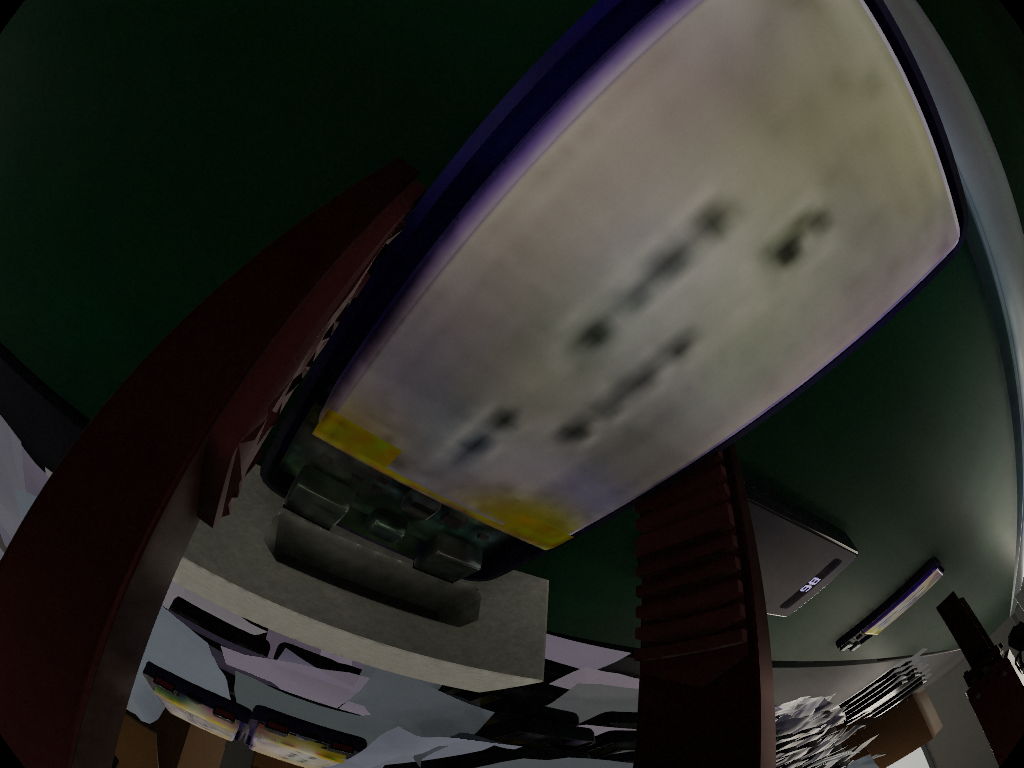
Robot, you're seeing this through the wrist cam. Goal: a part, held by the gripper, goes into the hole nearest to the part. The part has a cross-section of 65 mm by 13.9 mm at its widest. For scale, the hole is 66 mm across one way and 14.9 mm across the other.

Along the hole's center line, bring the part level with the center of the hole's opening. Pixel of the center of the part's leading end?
x=360, y=554
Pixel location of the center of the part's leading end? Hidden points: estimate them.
x=376, y=531
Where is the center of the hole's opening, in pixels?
x=376, y=575
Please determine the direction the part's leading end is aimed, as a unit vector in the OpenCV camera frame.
[-0.64, 0.58, 0.50]
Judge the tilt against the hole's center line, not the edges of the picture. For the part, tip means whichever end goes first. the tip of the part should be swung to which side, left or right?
right
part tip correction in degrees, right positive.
10
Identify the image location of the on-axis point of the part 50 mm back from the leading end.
x=501, y=427
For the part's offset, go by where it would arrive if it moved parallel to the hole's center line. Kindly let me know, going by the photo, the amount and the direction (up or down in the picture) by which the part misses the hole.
Up, 5 mm
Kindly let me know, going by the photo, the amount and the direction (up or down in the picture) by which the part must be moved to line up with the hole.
Down, 5 mm
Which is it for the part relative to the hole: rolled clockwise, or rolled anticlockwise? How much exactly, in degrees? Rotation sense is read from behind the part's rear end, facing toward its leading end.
Anticlockwise, 2°
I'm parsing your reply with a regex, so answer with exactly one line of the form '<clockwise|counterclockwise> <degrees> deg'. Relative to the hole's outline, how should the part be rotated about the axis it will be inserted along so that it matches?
clockwise 2 deg
